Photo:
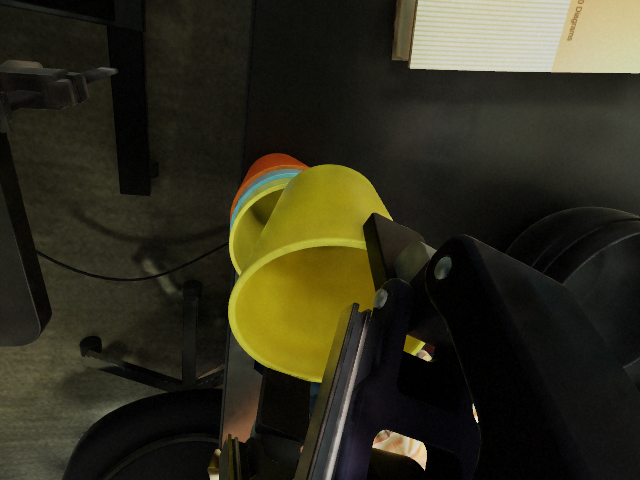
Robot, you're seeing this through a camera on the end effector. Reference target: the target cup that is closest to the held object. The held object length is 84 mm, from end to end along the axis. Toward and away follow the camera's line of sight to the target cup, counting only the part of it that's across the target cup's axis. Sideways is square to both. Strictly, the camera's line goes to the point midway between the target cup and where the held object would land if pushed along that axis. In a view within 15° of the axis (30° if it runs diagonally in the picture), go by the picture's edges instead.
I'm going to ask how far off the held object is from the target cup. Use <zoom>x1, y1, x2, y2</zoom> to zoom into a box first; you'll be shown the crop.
<zoom>170, 0, 550, 380</zoom>
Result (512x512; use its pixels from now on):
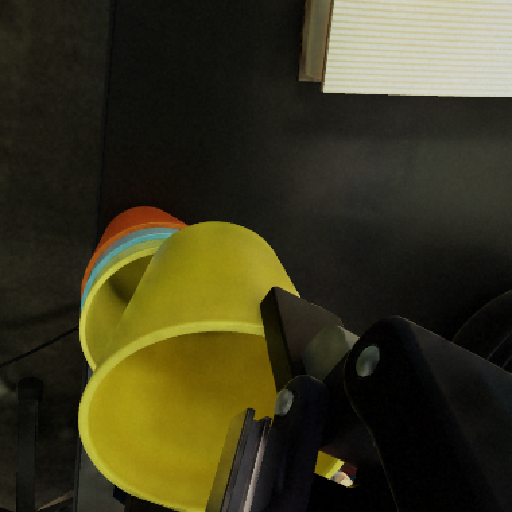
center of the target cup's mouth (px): x=169, y=330
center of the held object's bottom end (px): x=214, y=281
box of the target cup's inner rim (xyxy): [84, 252, 248, 398]
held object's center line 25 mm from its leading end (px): x=215, y=315
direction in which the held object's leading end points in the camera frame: [0.01, -0.59, 0.81]
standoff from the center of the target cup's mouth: 9.1 mm
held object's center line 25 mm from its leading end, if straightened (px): x=228, y=306
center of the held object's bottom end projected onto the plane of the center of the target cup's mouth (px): x=210, y=273
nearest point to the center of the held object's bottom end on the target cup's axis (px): x=171, y=340

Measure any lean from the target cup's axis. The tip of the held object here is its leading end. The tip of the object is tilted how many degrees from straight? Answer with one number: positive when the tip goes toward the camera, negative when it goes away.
+4.9°

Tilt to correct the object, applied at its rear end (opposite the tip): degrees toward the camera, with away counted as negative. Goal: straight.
4.9°

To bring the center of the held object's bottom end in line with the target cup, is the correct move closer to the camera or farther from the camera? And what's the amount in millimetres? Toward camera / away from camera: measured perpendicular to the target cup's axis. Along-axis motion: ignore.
18.0 mm farther

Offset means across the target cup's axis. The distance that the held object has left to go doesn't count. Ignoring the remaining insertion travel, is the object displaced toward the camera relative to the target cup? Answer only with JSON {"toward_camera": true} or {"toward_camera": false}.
{"toward_camera": true}
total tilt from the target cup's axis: 14.9°
